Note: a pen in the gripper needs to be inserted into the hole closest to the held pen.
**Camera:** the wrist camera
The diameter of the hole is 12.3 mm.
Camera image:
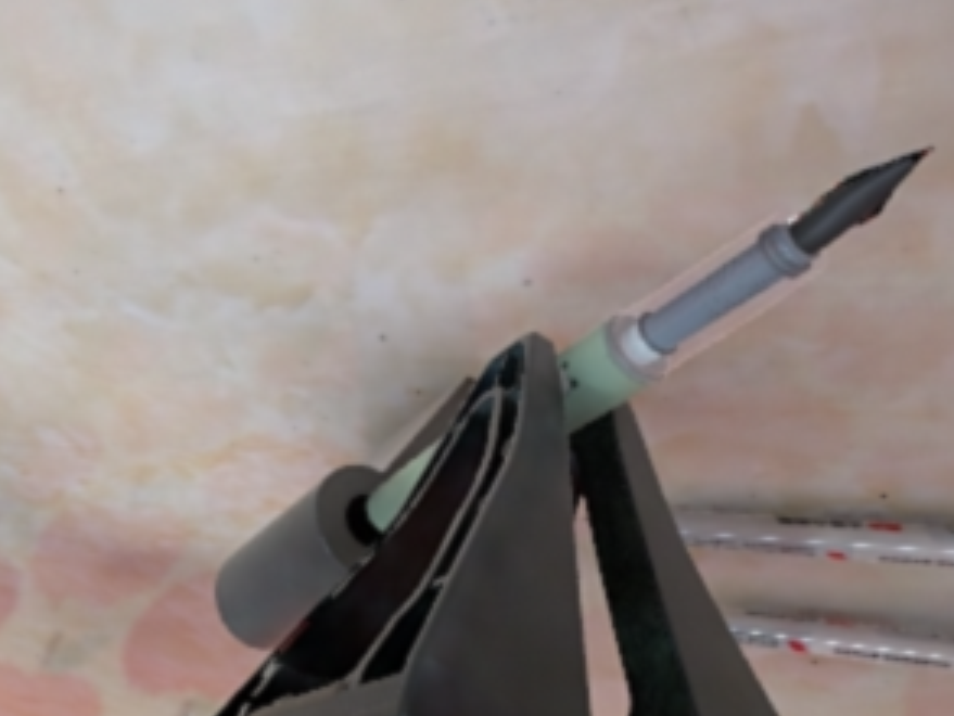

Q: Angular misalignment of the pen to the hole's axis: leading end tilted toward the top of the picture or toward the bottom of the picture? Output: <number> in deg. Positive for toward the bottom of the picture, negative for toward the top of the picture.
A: -1
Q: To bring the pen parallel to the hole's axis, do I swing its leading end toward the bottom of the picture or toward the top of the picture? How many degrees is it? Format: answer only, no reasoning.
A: Down, 1 deg
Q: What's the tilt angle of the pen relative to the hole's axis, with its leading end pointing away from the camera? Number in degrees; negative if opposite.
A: 7
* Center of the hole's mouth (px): x=369, y=521
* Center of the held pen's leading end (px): x=383, y=512
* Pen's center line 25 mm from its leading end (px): x=442, y=473
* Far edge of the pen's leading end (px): x=398, y=501
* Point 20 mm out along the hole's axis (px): x=421, y=485
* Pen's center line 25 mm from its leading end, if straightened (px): x=450, y=465
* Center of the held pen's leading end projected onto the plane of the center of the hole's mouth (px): x=379, y=515
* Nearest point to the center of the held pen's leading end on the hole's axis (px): x=373, y=518
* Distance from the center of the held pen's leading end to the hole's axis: 3.4 mm
